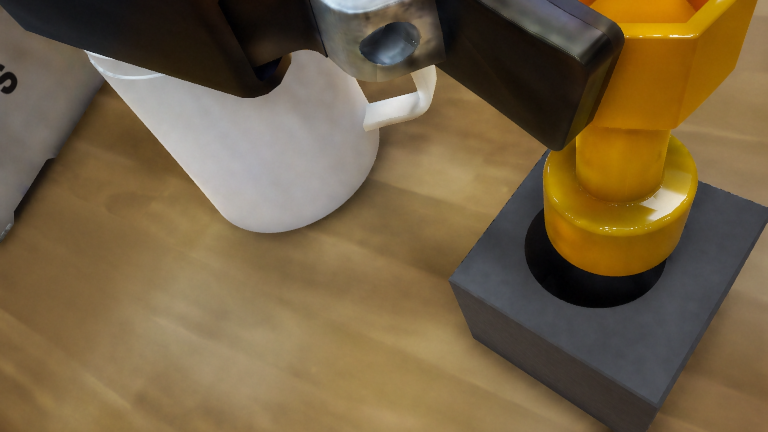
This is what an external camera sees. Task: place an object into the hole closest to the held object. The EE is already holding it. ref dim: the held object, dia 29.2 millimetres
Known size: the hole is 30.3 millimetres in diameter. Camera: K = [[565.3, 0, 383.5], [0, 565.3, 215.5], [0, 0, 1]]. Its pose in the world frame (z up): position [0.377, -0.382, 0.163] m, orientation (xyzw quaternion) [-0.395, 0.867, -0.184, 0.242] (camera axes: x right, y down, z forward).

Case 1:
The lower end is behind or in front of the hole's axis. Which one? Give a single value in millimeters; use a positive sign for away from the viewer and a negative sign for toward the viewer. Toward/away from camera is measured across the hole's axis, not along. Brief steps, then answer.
Lower end at (610, 221), hole at (593, 246)
Gap along the axis ≈ 0.3 mm
Pushed straight in, it lands at (610, 221)
Its miss has a component of 25.9 px away from the viewer
Scale that way ≈ 3.82 px/mm
Offset = 25.9 / 3.82 = 6.8 mm
Answer: 6.8
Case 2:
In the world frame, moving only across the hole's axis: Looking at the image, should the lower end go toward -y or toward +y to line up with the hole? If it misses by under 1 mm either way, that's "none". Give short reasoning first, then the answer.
Move to the right ≈ -3.3 mm, along [-0.78, -0.62, 0.00]
Move away from the viewer ≈ -6.8 mm, along [0.62, -0.78, 0.00]
y: -3.3 × -0.62 + -6.8 × -0.78 = 7.4 mm
Answer: +y
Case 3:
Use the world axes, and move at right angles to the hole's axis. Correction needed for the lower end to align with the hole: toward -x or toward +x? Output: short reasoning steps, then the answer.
Move to the right ≈ -3.3 mm, along [-0.78, -0.62, 0.00]
Move away from the viewer ≈ -6.8 mm, along [0.62, -0.78, 0.00]
x: -3.3 × -0.78 + -6.8 × 0.62 = -1.6 mm
Answer: -x
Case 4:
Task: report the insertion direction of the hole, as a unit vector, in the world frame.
[0.00, 0.00, -1.00]
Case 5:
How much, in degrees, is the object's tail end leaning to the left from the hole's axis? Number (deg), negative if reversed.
0
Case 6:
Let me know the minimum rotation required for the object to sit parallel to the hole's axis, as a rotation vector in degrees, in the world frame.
[0, 0, 0]
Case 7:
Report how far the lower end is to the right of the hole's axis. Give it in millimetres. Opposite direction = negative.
3.3
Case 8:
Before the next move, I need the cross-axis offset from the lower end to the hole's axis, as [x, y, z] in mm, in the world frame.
[-1.6, 7.4, 0.0]
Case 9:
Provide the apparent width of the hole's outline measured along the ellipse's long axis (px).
143 px
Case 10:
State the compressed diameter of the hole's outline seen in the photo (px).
117 px
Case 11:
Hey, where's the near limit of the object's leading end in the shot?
(606, 278)
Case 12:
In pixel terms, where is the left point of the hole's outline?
(524, 239)
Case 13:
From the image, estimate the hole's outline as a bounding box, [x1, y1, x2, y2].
[524, 190, 666, 308]
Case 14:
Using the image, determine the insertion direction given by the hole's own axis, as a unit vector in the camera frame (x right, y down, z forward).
[0.27, 0.51, 0.82]
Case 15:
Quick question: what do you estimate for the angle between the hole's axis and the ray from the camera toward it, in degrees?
28°
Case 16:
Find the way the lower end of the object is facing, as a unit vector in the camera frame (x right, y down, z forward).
[0.27, 0.51, 0.82]
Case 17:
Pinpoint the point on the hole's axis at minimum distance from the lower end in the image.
(593, 245)
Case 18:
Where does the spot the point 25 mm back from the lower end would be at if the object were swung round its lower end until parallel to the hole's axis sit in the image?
(617, 156)
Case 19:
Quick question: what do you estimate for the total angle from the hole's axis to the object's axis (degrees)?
0°
